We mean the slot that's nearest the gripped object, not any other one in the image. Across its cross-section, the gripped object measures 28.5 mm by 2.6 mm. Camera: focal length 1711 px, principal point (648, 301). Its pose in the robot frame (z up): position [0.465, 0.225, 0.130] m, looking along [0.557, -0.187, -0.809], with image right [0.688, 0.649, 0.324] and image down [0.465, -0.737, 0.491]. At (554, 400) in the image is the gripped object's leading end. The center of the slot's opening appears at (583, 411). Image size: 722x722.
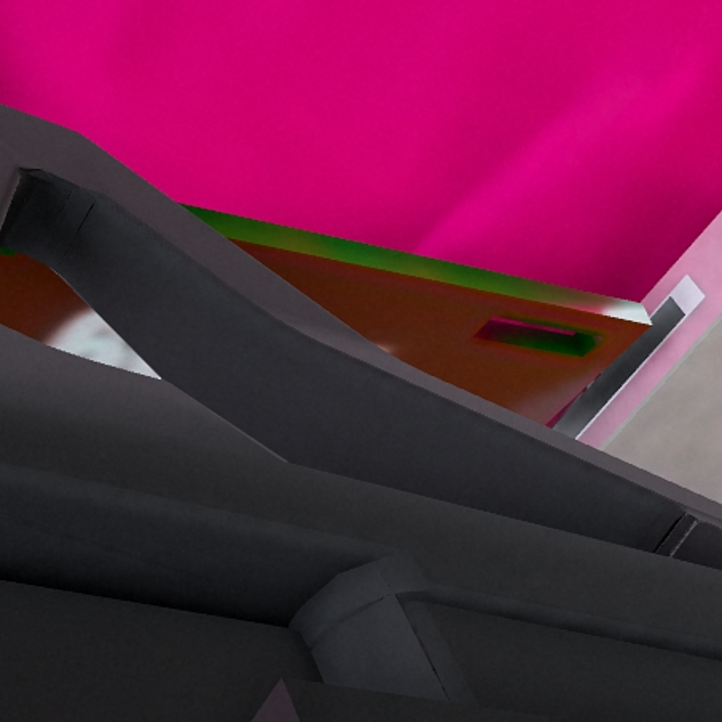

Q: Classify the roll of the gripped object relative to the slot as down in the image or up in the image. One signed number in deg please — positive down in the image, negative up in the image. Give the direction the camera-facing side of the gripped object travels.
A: 14
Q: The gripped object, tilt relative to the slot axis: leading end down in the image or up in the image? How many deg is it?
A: Up, 12 degrees
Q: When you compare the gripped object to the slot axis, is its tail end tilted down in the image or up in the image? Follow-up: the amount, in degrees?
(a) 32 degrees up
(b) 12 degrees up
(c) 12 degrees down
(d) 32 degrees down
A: c
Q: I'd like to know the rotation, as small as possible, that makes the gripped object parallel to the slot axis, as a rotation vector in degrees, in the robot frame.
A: [-2, -6, -11]
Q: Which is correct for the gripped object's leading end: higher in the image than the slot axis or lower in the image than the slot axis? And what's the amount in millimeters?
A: Lower, 0.3 mm
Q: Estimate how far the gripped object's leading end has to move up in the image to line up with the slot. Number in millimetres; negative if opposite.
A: 0.3
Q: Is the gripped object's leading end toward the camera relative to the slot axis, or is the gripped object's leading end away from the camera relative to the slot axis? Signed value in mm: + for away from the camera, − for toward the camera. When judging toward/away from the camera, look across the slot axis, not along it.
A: 0.2
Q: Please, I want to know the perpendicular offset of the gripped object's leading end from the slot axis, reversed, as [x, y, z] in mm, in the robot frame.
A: [0.0, 0.4, 0.1]
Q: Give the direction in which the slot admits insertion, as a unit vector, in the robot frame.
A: [0.98, 0.00, -0.20]
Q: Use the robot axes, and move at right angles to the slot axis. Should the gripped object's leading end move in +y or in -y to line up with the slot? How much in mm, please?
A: +y, 0.4 mm
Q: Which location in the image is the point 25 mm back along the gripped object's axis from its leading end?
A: (355, 371)
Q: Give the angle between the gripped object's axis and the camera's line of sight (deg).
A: 45 degrees
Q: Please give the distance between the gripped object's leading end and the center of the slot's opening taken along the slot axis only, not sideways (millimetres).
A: 4.0 mm
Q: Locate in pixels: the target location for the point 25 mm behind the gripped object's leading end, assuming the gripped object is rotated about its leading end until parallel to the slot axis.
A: (372, 312)
